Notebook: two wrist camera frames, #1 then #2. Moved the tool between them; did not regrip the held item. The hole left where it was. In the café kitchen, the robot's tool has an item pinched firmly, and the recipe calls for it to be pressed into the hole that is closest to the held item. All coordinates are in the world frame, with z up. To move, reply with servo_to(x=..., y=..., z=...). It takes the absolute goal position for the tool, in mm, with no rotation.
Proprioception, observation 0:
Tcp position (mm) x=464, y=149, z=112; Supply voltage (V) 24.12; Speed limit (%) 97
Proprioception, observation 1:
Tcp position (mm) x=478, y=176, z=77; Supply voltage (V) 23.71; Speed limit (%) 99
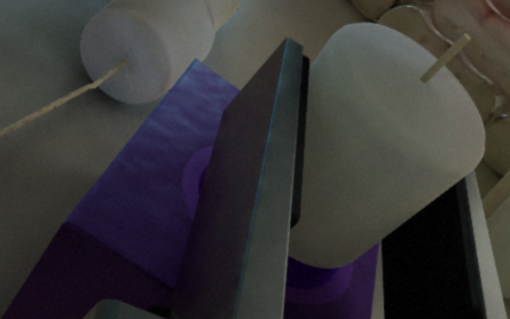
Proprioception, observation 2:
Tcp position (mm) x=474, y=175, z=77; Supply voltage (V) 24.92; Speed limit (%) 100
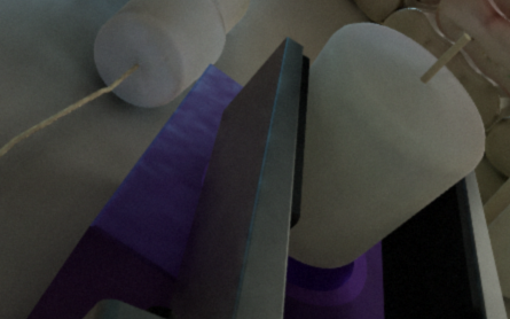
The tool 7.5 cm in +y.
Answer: servo_to(x=474, y=250, z=77)
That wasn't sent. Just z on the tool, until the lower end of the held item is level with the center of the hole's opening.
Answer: servo_to(x=474, y=175, z=73)
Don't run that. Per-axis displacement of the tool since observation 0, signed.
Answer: x=10, y=26, z=-35
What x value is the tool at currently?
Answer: 474
